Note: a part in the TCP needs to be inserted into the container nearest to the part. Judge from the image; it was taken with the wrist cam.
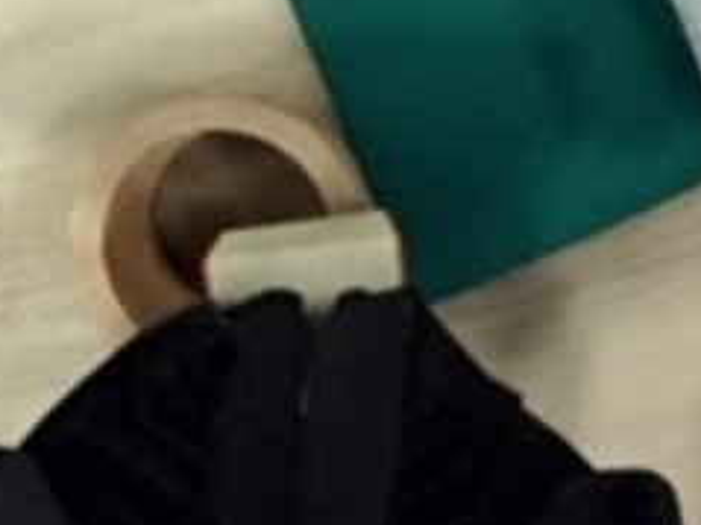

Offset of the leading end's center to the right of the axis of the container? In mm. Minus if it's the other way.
18.9
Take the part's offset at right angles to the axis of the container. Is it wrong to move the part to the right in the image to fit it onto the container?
Yes
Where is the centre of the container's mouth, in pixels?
[216, 246]
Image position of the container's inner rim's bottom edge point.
[217, 360]
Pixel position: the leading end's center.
[314, 299]
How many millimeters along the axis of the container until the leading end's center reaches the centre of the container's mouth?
Unclear when looking along the axis: roughly 0 to 18 mm. A look from the side would settle it.
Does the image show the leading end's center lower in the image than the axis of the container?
yes
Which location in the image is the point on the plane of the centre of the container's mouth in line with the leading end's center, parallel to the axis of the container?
[316, 291]
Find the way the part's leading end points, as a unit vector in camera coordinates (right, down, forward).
[0.06, 0.01, 1.00]
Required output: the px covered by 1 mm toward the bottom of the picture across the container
5.2
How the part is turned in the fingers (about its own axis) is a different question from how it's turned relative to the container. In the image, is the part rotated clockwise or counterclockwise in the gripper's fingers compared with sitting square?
counterclockwise
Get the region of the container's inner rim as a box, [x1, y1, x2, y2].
[103, 129, 333, 358]
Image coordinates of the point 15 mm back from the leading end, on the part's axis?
[314, 318]
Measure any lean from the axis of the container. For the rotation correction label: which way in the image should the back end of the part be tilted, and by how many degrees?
Left, 2.2°
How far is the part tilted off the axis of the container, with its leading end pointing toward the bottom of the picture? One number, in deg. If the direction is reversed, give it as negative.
-1.6
